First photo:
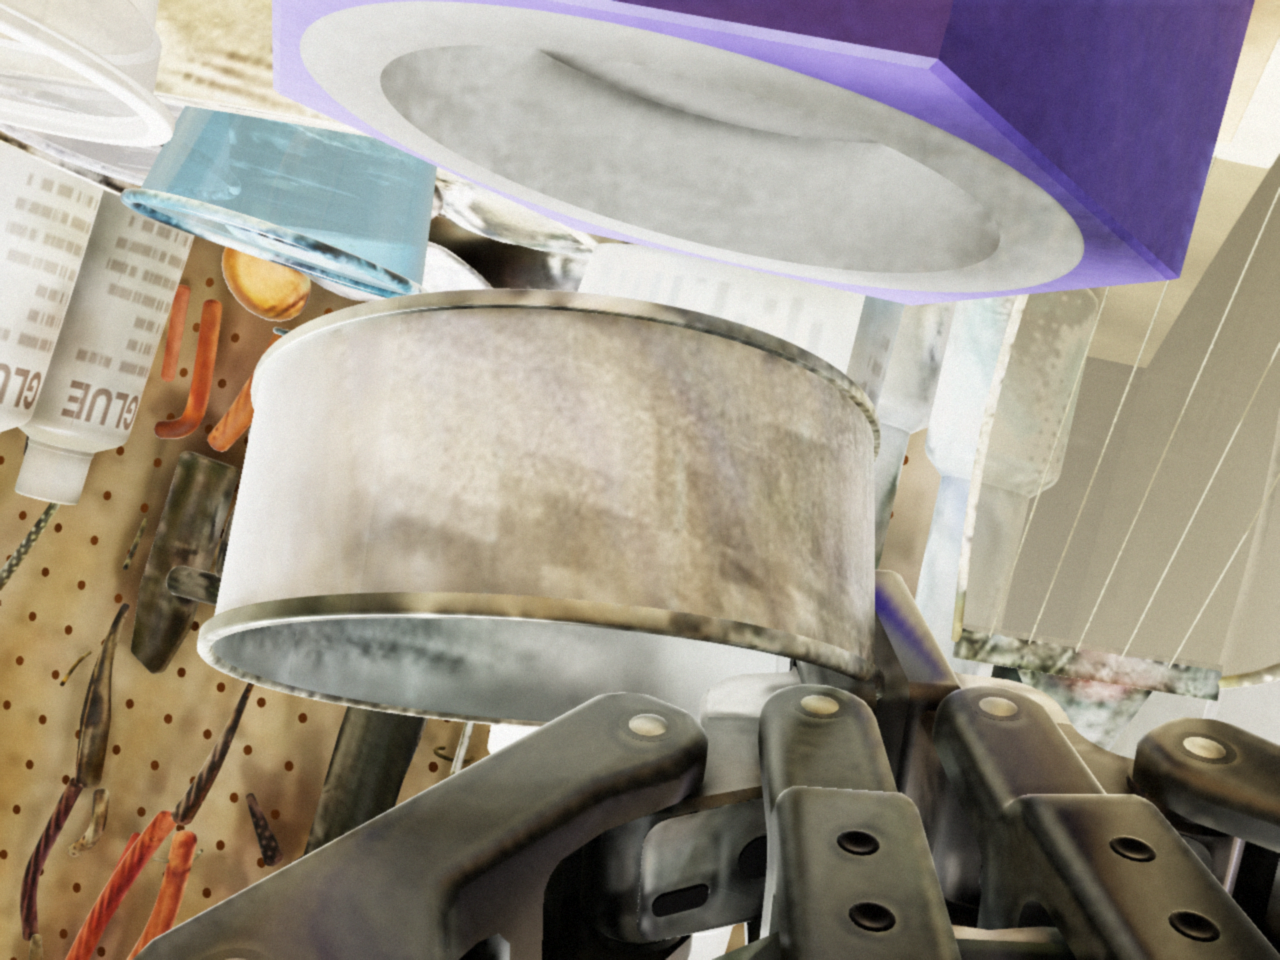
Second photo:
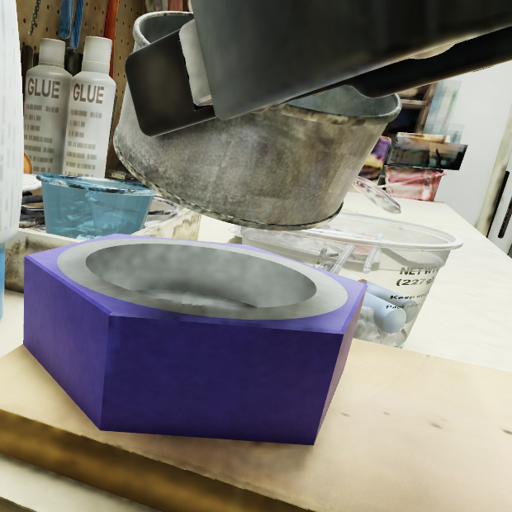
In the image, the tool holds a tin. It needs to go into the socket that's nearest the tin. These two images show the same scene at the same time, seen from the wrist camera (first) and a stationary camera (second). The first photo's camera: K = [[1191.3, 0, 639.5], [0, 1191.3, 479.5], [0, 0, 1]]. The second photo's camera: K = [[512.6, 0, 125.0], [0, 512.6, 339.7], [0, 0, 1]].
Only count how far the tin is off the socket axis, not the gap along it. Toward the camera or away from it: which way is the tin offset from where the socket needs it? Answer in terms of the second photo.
Away

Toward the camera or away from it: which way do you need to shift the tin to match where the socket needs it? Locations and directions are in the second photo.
Toward

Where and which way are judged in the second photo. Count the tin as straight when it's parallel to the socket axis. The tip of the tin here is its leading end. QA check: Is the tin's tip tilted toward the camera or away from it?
The tip is tilted 20° away from the camera.

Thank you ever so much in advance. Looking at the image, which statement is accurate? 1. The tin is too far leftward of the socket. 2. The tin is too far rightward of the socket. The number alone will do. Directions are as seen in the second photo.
2

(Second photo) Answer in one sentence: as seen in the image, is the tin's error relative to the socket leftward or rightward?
Its error is rightward.

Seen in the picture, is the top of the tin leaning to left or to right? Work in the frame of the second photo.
right
